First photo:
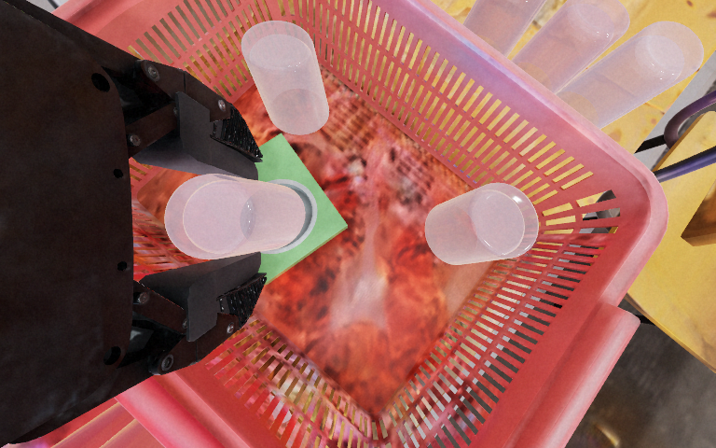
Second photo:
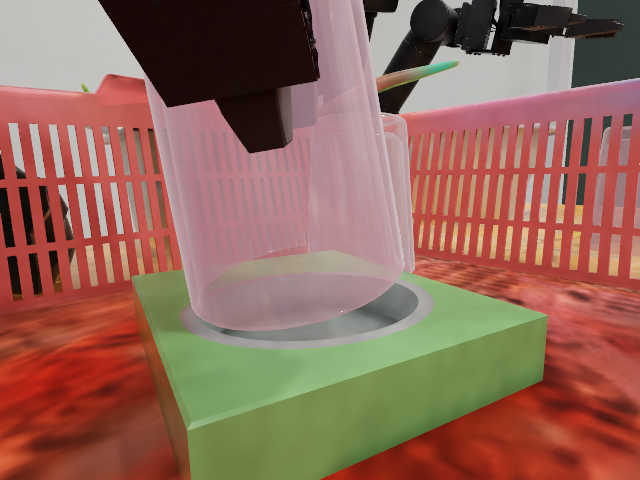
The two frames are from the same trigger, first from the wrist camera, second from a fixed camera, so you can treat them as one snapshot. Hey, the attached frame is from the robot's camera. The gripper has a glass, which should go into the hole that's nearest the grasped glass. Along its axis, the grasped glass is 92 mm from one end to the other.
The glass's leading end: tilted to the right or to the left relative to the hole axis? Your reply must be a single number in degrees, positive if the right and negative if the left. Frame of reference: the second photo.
8

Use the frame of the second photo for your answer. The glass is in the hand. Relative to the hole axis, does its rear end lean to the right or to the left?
left

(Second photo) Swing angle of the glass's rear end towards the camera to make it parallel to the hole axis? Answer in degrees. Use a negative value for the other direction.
-9

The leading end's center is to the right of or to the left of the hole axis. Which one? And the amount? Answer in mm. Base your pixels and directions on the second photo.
3 mm left

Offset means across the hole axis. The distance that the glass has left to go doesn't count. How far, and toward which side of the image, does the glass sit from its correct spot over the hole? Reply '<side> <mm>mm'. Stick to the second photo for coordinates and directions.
left 3mm

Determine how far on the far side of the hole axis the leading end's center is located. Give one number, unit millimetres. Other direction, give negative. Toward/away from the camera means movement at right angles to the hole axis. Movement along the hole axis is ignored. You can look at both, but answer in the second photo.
-3

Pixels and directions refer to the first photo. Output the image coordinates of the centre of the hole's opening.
(276, 215)

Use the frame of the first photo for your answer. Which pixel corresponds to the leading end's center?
(271, 217)

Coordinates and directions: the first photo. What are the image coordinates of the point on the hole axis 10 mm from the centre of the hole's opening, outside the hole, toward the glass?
(273, 213)

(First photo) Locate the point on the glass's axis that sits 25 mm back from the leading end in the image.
(259, 217)

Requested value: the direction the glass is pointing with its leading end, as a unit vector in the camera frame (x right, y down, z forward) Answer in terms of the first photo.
[0.06, -0.03, 1.00]

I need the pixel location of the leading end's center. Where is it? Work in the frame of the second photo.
(301, 277)

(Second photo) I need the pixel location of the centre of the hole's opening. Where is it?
(311, 299)

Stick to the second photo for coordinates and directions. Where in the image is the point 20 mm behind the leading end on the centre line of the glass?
(290, 215)

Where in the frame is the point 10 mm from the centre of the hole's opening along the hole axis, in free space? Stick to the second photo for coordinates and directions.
(310, 269)

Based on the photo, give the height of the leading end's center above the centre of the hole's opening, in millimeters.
8

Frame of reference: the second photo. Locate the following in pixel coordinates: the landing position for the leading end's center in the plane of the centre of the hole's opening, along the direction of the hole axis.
(302, 302)

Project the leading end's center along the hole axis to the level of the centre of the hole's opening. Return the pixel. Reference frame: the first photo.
(274, 218)
